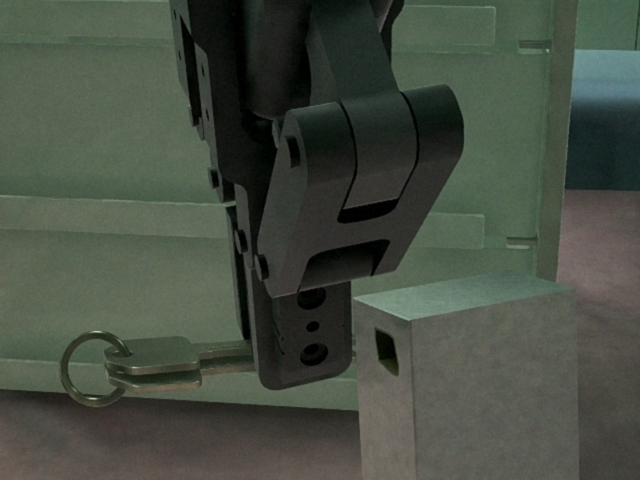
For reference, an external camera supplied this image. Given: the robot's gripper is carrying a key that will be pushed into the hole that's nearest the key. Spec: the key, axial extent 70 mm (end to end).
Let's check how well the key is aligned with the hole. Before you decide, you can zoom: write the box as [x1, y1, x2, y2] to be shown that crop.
[310, 280, 430, 400]
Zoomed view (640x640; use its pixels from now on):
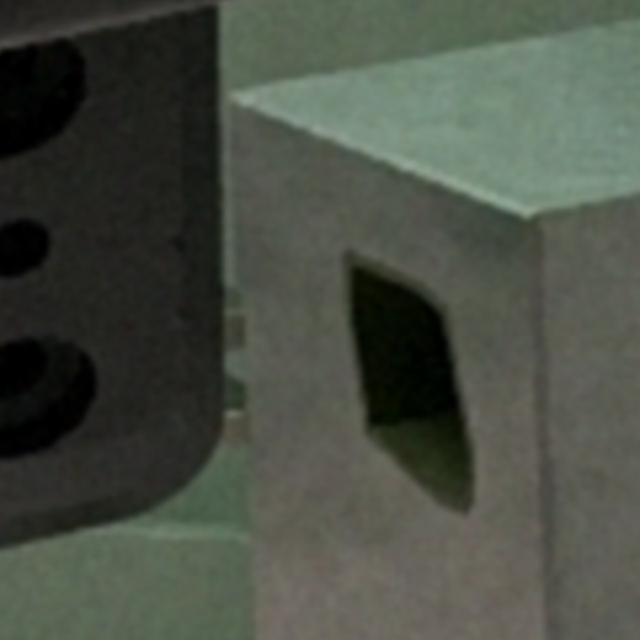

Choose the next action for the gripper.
Tilt the key's rear end 6 deg toward the bottom of the picture and 6 deg toward the viewer, pivoting on its leading end. Shift the key 3 mm toward the bottom of the picture. Then slide it straight in.
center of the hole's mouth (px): (408, 383)
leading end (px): (247, 358)
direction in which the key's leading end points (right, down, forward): [0.95, -0.04, 0.31]
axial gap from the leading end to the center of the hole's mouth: 8 mm
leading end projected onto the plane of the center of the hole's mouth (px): (404, 327)
